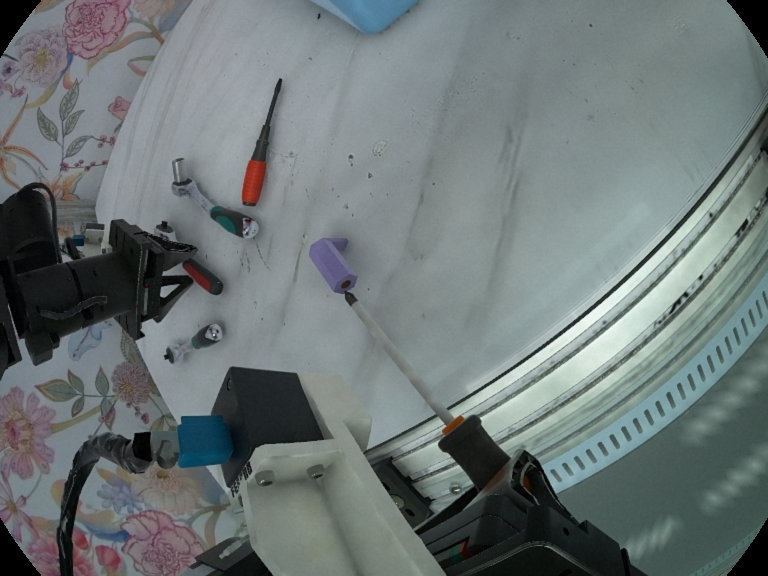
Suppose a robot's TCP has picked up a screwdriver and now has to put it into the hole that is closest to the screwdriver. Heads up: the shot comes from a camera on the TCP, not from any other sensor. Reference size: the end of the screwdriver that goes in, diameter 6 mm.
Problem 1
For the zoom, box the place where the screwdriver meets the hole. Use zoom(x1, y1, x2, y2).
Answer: zoom(300, 250, 400, 350)
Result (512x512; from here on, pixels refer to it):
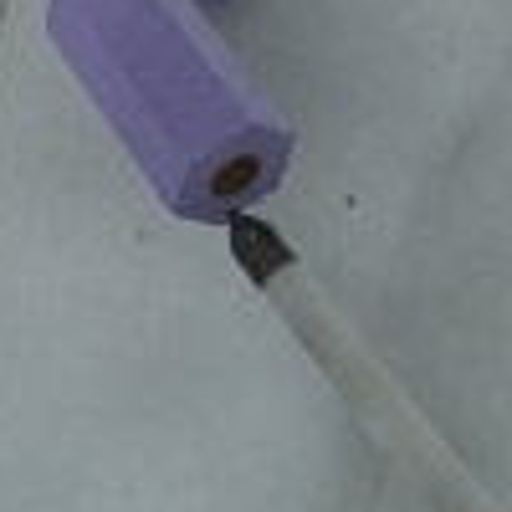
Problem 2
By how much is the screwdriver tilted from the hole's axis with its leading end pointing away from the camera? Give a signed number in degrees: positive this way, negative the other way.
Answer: -1
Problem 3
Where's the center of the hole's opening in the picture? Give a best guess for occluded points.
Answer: (235, 176)
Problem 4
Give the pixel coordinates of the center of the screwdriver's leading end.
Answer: (229, 211)
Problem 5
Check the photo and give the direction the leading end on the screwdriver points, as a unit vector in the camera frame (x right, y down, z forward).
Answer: [-0.59, -0.67, 0.45]
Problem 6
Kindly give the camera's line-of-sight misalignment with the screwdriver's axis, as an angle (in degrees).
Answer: 59 degrees
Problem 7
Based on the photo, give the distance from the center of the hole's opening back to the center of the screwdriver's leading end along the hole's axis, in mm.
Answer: 2 mm
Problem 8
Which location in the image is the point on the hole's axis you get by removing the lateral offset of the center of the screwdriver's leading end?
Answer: (241, 185)
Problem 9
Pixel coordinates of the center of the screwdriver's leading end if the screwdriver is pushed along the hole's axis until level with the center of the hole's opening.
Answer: (223, 203)
